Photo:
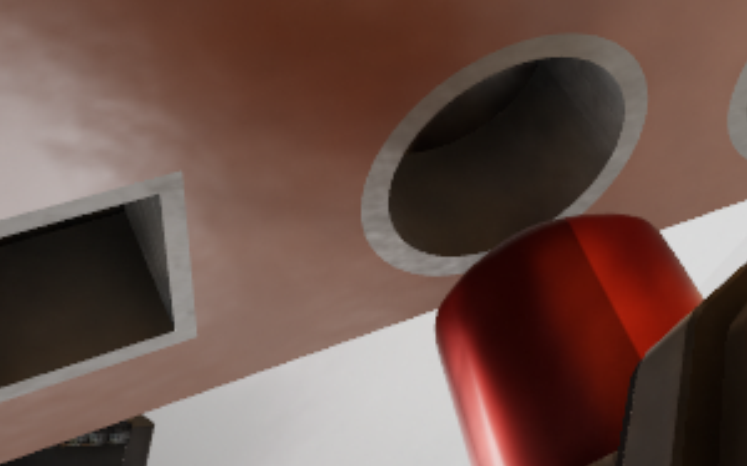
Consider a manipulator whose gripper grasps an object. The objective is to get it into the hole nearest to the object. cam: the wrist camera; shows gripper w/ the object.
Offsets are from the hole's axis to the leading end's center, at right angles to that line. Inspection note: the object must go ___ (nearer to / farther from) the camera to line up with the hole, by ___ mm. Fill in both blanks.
Farther from, 3.4 mm

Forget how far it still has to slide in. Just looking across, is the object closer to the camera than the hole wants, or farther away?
closer

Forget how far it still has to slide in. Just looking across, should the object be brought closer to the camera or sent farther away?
farther away

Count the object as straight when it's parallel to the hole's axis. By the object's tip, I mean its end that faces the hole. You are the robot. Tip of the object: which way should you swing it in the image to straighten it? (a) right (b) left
b

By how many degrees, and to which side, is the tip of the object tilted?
8° to the right

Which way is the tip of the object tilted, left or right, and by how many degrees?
Right, 8 degrees

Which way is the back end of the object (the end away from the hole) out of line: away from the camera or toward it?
Away from the camera

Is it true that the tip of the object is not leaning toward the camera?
No

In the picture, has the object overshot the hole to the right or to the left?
It has overshot to the left.
